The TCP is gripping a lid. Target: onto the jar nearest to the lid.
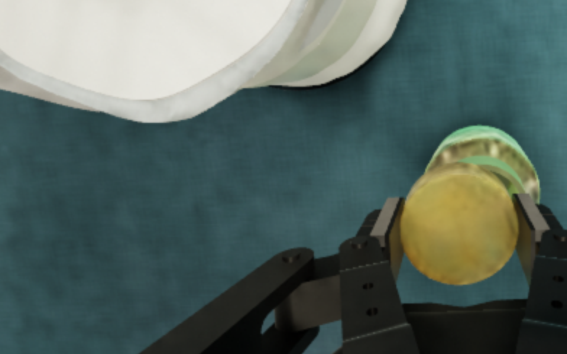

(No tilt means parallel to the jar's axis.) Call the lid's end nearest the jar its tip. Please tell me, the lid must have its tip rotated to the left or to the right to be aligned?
To the right.
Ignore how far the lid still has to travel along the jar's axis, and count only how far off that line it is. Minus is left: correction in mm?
10 mm
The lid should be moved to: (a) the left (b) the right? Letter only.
b
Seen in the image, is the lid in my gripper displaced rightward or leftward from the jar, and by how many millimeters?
Leftward, 10 mm
